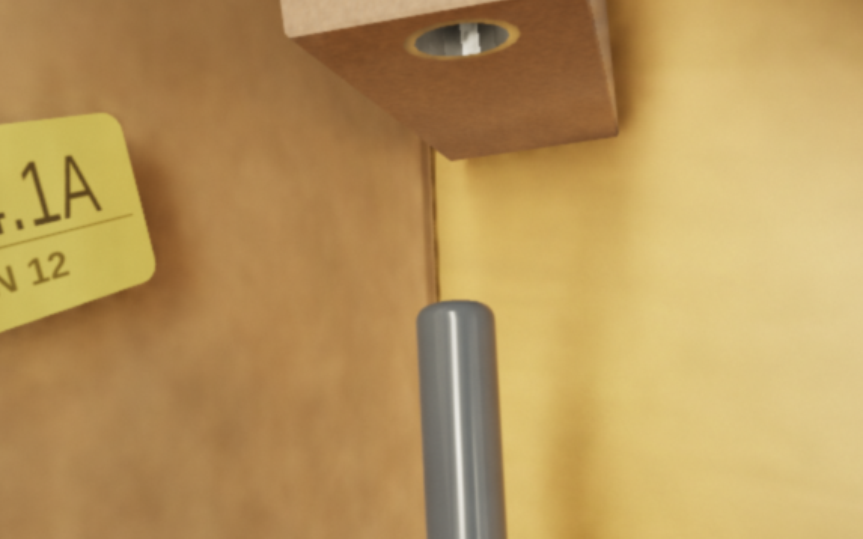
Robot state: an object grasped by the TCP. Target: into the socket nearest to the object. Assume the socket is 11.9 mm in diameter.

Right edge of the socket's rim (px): (509, 35)
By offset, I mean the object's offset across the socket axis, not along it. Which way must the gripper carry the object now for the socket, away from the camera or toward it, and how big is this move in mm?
Toward the camera, 6.8 mm.
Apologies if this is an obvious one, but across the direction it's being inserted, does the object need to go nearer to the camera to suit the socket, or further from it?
nearer
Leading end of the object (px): (455, 306)
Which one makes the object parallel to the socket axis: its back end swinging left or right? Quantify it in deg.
3 deg right
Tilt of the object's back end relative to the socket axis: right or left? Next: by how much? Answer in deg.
3 deg left
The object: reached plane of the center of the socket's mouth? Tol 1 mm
No
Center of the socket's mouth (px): (461, 40)
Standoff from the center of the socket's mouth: 32.6 mm
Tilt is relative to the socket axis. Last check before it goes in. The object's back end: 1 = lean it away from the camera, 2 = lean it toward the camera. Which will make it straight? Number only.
1
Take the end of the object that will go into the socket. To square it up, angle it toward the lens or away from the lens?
Toward the lens
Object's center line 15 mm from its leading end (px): (460, 415)
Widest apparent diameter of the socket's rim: 94 px
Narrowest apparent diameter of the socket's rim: 32 px
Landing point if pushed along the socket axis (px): (426, 61)
